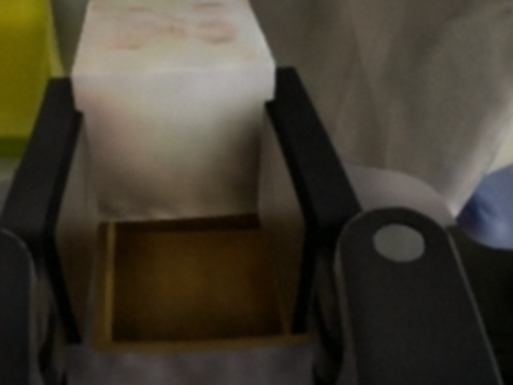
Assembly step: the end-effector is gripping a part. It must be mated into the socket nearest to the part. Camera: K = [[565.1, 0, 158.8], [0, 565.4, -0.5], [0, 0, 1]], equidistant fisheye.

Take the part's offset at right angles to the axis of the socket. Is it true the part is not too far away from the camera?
No
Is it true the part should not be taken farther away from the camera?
Yes
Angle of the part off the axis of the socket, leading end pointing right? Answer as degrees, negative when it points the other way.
+4
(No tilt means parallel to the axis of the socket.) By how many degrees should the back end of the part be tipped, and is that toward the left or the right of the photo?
4°, toward the right.
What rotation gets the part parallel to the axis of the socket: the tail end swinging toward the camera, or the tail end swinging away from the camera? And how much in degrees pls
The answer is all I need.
Toward, 11 deg
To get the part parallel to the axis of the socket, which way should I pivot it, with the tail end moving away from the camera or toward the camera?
Toward
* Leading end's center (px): (176, 166)
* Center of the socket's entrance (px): (200, 257)
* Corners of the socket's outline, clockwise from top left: (110, 187), (276, 182), (306, 332), (103, 342)
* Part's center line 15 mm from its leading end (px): (173, 98)
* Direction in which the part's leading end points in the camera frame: [0.05, 0.93, 0.37]
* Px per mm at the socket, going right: 5.4
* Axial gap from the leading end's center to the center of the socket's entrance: 11.9 mm
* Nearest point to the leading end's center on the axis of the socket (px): (204, 221)
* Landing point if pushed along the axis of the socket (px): (174, 205)
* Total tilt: 11 deg
